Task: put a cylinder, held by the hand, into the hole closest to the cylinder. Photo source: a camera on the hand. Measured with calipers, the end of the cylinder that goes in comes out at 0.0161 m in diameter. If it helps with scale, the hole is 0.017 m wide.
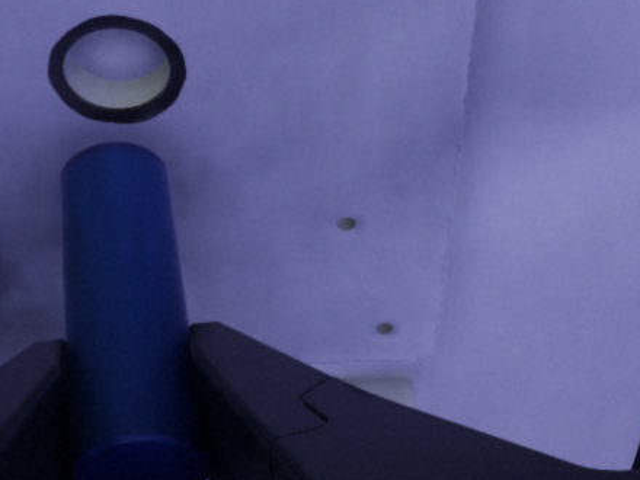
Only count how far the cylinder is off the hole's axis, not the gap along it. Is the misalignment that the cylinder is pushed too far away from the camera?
Yes
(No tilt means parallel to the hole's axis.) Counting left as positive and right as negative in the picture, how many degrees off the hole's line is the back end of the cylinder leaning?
-6°
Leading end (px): (113, 179)
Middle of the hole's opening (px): (116, 71)
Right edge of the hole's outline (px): (170, 74)
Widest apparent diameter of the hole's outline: 108 px
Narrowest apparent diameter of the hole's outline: 83 px
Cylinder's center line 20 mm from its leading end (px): (122, 284)
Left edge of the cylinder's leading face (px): (58, 180)
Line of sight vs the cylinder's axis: 44 deg
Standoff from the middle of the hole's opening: 22.5 mm
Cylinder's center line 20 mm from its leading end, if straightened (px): (107, 284)
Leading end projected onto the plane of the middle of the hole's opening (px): (119, 82)
